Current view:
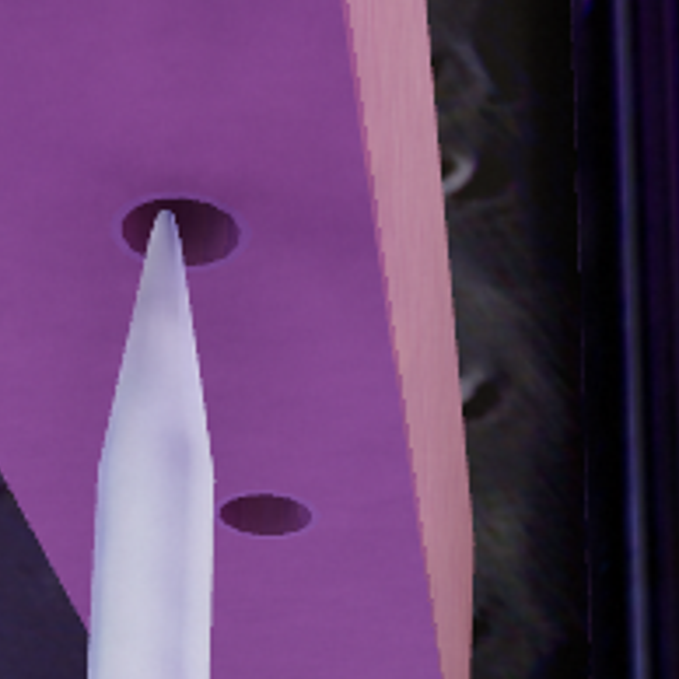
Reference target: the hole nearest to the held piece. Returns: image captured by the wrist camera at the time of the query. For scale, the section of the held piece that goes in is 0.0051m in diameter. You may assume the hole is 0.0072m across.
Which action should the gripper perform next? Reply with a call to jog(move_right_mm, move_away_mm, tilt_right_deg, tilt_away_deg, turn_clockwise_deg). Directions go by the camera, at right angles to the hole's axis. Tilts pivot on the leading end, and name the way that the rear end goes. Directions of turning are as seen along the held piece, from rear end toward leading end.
jog(0.9, 4.7, -1, 15, 0)

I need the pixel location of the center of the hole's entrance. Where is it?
[180, 233]

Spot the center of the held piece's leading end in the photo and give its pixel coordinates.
[165, 215]

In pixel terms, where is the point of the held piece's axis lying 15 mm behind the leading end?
[158, 424]

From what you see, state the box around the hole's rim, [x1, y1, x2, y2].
[121, 198, 240, 265]

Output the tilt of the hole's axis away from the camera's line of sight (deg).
59

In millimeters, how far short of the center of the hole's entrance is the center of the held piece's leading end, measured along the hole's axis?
2 mm

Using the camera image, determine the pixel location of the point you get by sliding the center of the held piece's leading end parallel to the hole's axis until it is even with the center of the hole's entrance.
[167, 185]

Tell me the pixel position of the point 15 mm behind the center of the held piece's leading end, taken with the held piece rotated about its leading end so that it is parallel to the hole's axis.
[153, 466]
